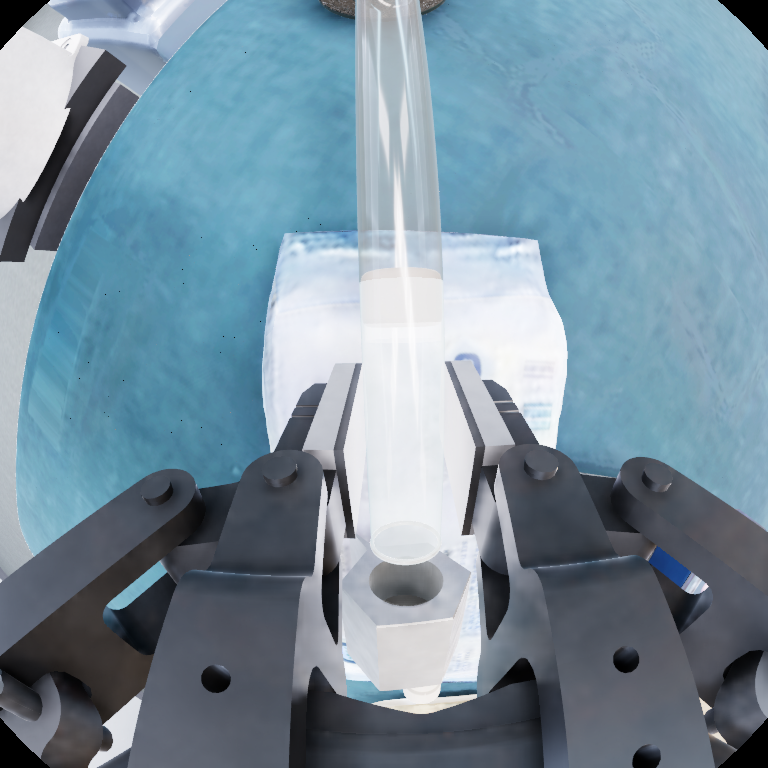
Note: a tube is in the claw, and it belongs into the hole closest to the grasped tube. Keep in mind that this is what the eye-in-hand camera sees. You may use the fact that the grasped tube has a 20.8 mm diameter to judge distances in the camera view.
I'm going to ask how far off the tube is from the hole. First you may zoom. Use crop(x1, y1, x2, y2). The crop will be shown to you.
crop(240, 190, 690, 640)
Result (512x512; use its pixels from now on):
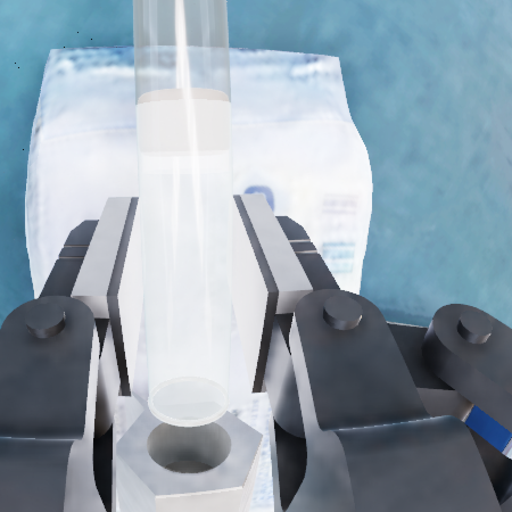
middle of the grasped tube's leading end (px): (188, 401)
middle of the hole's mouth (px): (189, 443)
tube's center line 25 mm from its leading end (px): (188, 314)
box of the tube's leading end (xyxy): [148, 379, 229, 427]
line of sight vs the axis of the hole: 45 degrees
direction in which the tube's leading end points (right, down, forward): [0.03, 0.98, 0.19]
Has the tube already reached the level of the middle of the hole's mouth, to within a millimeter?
no
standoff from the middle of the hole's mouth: 1.33 cm
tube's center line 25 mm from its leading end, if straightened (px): (190, 316)
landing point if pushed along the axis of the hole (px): (187, 438)
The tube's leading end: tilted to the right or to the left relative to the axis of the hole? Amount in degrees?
1 degree right
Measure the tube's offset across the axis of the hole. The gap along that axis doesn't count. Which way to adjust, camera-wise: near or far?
Near.
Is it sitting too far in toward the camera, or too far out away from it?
Too far out away from it
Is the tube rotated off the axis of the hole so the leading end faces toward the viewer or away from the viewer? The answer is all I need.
toward
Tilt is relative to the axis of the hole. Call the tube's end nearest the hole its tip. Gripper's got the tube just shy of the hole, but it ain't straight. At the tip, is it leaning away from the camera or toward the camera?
Toward
